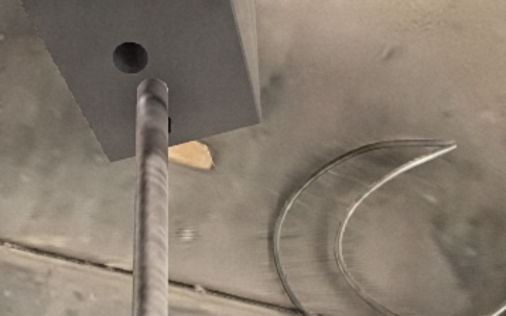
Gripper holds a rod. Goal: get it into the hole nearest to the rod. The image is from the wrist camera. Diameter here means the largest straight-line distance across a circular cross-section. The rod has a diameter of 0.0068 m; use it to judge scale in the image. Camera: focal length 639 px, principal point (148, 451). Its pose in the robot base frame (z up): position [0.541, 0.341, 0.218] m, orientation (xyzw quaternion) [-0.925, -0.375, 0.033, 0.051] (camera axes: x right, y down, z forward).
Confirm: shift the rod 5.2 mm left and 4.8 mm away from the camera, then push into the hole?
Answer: Yes. It's already straight, so go ahead.
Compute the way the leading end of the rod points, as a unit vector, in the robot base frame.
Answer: [-0.67, 0.70, -0.22]
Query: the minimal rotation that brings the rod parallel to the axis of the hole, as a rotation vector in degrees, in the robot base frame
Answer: [1, 1, 0]
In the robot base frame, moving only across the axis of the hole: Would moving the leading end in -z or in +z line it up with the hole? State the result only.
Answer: -z
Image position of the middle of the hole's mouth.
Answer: (130, 58)
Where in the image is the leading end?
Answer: (152, 91)
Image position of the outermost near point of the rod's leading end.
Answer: (153, 77)
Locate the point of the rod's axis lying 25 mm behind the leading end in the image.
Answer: (151, 183)
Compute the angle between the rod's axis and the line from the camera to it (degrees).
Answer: 40.7
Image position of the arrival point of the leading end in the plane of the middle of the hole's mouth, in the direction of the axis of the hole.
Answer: (153, 39)
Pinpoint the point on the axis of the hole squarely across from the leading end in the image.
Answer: (128, 109)
